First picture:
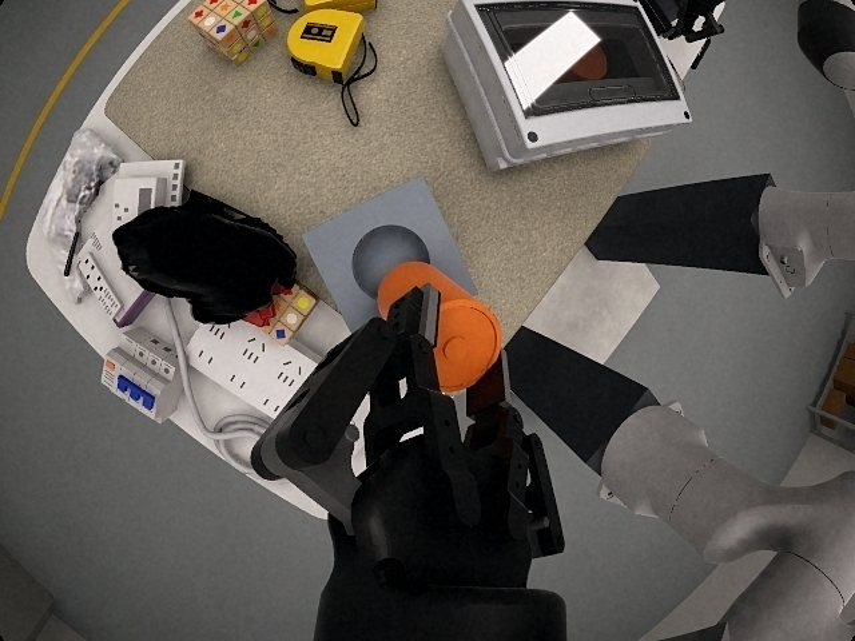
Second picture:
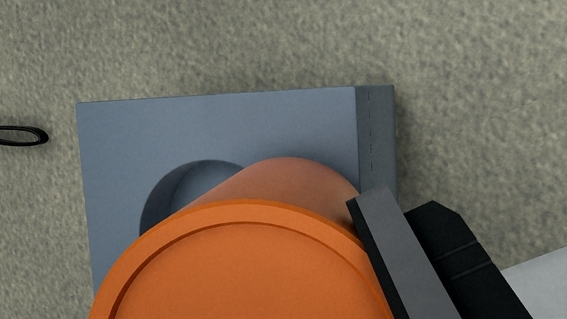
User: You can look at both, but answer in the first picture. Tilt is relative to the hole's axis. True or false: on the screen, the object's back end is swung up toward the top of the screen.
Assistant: False
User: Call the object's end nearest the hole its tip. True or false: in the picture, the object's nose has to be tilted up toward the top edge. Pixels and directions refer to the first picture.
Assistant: False
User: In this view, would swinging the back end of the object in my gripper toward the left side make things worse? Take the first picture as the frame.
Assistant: No
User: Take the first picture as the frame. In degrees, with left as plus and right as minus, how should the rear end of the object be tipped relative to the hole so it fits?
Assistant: +8.2°
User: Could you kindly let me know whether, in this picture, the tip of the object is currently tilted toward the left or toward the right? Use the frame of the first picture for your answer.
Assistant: The tip is tilted toward the left.
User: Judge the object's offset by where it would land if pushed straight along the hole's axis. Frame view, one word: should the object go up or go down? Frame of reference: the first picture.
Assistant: up
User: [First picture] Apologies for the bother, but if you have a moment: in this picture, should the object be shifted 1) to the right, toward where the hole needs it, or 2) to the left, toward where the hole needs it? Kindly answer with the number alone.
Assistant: 2
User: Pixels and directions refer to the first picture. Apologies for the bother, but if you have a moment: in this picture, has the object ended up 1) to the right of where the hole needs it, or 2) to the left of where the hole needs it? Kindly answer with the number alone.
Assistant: 1
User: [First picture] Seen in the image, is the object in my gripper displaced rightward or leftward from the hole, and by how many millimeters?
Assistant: Rightward, 14.1 mm
